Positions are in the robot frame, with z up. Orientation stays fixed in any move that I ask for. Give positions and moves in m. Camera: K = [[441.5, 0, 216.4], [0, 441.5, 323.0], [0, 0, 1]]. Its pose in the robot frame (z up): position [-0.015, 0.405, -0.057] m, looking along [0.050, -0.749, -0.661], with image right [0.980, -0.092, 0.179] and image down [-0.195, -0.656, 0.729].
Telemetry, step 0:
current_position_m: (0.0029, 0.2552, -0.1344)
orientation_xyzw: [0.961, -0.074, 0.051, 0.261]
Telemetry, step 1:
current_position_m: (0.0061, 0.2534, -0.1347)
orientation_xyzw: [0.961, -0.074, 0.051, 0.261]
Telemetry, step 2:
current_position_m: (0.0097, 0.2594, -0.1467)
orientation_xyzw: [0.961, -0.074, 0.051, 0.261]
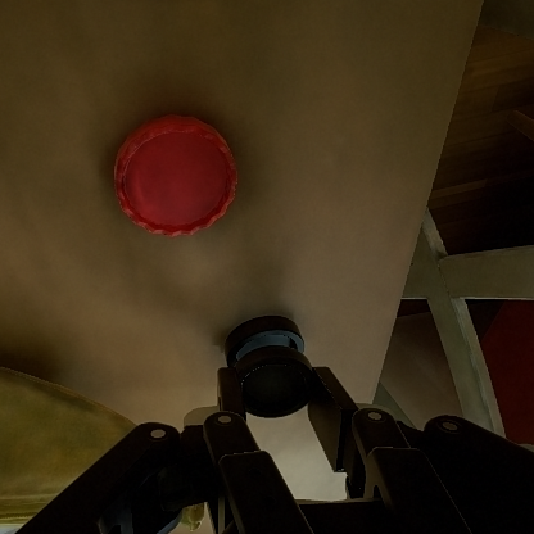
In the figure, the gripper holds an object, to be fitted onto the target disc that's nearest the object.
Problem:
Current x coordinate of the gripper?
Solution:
0.0097 m

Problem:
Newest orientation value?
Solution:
[0.961, -0.074, 0.051, 0.261]

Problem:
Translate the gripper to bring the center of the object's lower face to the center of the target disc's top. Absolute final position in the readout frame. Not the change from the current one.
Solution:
(0.0095, 0.2626, -0.1544)

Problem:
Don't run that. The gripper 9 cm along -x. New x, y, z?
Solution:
(-0.0803, 0.2594, -0.1467)
